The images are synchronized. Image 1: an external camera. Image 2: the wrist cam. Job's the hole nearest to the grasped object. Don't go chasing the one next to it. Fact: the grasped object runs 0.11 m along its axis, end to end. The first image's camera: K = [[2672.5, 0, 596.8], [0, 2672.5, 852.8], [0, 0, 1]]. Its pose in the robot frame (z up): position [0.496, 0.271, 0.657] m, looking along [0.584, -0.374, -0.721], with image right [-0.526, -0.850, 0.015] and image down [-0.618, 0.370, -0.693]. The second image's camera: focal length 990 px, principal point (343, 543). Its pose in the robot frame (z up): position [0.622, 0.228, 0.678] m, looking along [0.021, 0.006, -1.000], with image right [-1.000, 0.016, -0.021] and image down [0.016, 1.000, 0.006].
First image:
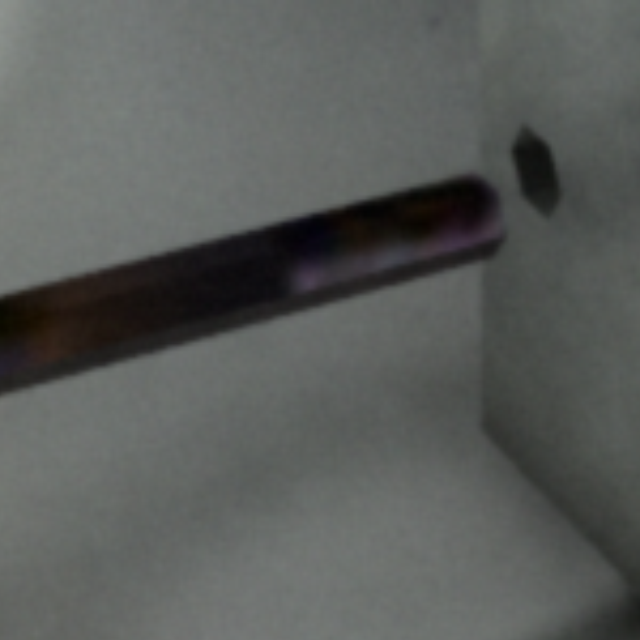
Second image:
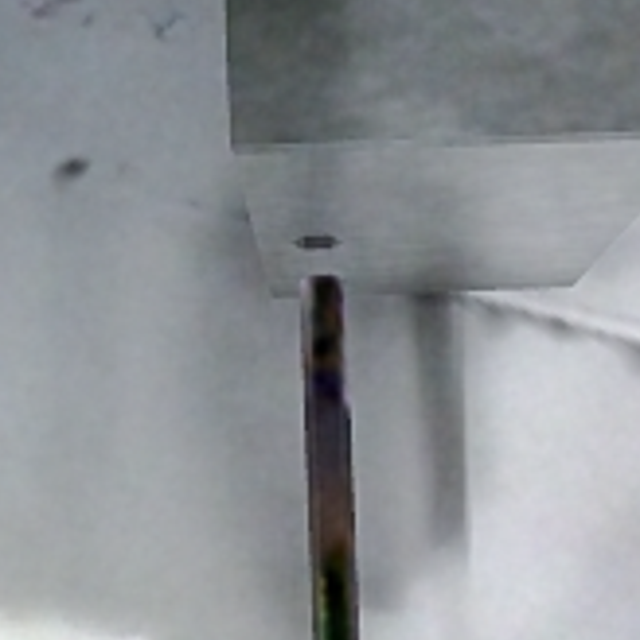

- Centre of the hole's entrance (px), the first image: (536, 172)
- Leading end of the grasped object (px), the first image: (485, 214)
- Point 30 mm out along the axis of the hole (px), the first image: (114, 313)
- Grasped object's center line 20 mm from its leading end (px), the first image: (206, 289)
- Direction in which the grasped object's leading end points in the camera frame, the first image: [0.83, -0.34, 0.44]
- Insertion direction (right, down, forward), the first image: [0.84, -0.38, 0.39]
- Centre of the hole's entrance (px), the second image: (317, 242)
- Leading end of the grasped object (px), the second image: (321, 280)
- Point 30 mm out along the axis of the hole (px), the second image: (326, 498)
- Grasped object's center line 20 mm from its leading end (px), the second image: (328, 447)
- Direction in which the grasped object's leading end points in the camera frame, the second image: [-0.04, -1.00, 0.07]
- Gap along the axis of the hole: 4.1 mm
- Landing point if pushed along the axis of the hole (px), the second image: (320, 246)
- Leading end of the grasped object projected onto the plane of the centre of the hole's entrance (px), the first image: (538, 196)

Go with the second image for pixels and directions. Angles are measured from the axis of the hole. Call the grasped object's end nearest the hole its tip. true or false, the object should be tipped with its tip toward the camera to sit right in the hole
true

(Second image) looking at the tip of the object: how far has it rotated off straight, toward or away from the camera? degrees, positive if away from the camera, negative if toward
+4°

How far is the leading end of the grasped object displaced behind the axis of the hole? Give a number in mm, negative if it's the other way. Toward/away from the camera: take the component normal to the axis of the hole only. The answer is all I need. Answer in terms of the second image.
1.6

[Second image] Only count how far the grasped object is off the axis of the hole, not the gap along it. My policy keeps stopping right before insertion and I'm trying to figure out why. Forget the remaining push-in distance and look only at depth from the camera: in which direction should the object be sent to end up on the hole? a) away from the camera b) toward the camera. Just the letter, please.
b
